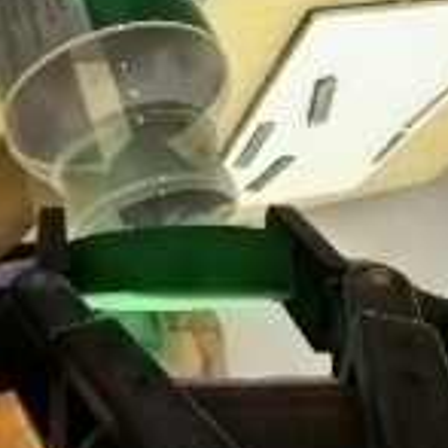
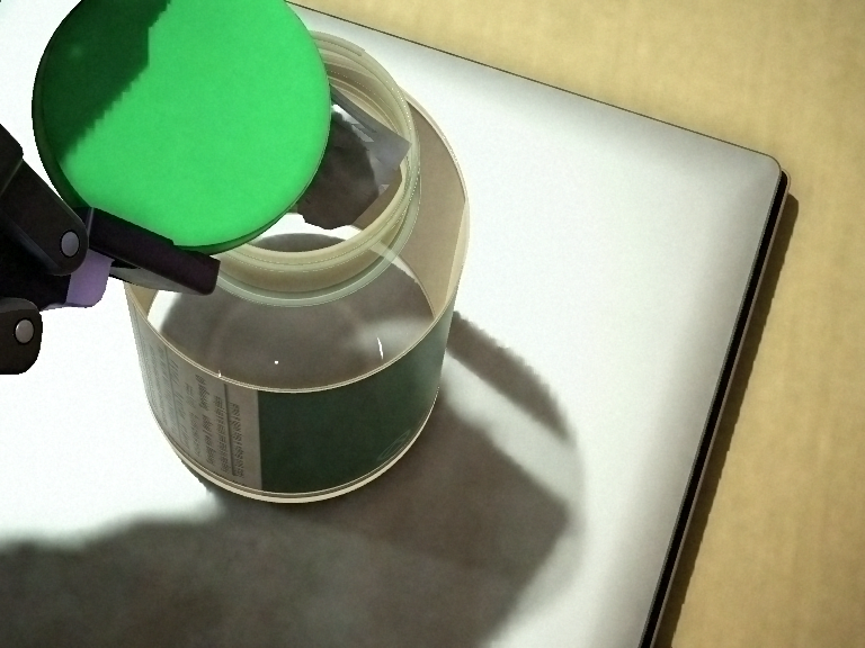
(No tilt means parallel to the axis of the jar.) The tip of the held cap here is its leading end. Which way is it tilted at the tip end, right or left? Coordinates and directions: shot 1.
right
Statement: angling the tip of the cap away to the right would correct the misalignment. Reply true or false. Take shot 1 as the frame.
false
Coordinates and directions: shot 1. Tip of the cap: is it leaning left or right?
Right.
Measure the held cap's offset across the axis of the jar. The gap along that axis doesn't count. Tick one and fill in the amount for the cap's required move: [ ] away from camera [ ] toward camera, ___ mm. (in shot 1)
Away from camera, 22.8 mm
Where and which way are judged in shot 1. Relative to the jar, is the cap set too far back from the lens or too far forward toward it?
Too far forward toward the lens, 22.8 mm.
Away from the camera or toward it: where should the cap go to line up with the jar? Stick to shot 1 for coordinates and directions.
Away from it
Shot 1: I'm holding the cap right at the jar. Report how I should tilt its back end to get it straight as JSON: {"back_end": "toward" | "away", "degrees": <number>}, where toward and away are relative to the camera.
{"back_end": "toward", "degrees": 9}
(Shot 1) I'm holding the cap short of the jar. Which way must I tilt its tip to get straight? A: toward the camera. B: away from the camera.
B
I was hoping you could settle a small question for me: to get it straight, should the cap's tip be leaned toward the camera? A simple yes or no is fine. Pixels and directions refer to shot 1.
No
